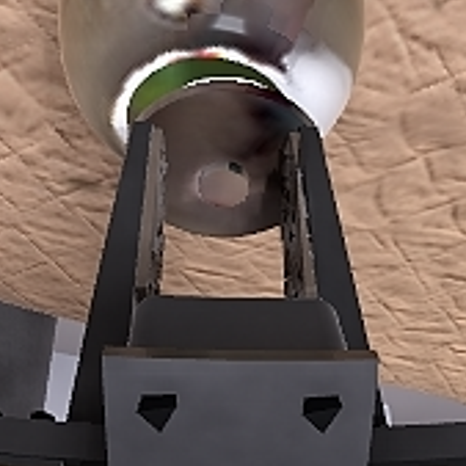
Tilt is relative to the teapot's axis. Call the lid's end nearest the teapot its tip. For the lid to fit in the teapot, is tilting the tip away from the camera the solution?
No
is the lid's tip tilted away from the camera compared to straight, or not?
yes
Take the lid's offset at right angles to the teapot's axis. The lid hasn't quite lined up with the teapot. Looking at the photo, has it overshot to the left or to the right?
It has overshot to the right.
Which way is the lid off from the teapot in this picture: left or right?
right
